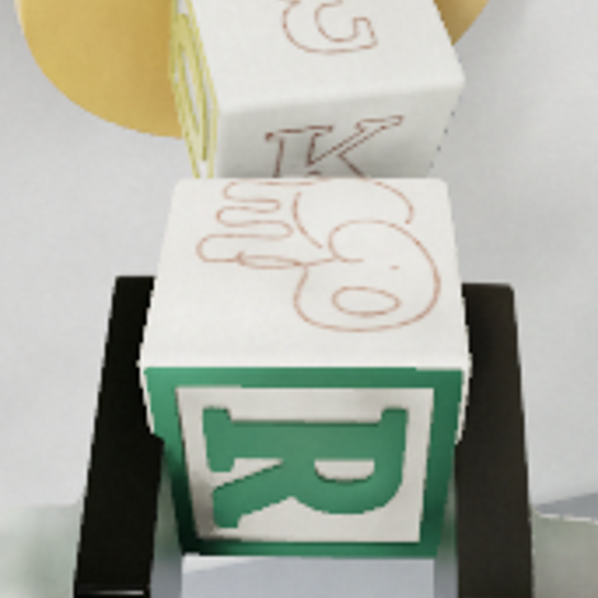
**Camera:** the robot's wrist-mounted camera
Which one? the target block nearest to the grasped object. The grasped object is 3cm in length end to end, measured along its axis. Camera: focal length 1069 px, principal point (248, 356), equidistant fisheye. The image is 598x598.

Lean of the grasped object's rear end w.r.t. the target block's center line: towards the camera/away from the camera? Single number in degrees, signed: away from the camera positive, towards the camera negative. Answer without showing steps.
-27
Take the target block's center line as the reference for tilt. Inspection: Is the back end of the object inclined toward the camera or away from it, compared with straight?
The back end is inclined 27° toward the camera.
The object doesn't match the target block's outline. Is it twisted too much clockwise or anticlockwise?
anticlockwise
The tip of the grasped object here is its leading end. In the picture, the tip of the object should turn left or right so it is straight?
left
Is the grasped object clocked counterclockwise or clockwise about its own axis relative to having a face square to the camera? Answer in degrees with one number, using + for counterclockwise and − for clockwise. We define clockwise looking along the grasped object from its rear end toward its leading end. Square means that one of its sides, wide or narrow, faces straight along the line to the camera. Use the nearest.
2
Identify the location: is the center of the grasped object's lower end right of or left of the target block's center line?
left
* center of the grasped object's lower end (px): (312, 278)
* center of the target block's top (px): (330, 166)
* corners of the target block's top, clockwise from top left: (218, 108), (471, 79), (417, 212), (206, 243)
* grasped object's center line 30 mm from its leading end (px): (305, 471)
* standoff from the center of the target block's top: 14.8 mm
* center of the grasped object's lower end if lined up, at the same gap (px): (361, 267)
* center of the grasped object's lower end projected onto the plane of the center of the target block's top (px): (284, 175)
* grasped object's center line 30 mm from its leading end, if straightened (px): (377, 517)
